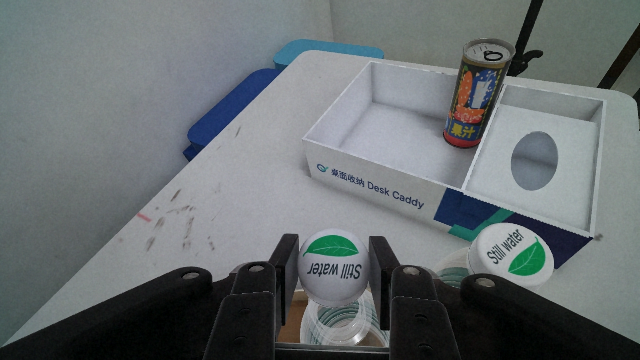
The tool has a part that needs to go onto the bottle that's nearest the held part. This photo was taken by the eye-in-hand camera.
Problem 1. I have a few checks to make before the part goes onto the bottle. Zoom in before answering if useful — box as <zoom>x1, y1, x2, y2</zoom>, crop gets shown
<zoom>250, 200, 410, 360</zoom>
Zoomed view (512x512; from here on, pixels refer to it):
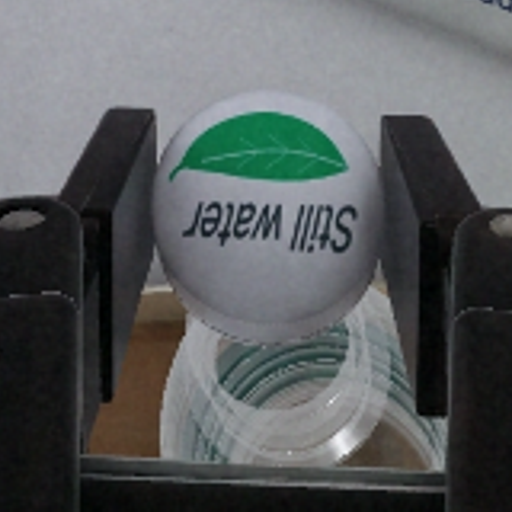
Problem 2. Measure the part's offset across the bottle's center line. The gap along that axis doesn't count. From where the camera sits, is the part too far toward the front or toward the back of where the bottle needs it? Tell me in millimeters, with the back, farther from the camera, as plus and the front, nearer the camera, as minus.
+12.2 mm
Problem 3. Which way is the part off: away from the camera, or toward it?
away
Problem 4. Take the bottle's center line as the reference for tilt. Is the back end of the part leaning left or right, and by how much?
Right, 3°
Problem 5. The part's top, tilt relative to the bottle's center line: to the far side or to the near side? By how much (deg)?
near side, 9 deg
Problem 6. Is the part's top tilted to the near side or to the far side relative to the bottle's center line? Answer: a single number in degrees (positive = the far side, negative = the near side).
-9
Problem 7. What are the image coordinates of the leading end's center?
(268, 226)
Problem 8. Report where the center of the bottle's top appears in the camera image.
(273, 325)
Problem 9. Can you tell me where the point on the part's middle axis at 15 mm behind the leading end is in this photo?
(267, 198)
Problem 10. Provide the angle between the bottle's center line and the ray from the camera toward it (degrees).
17 deg
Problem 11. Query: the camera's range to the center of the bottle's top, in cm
14.3 cm
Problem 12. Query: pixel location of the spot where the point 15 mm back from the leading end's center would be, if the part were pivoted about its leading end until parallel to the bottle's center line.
(256, 183)
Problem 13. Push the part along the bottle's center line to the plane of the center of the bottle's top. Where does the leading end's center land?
(271, 237)
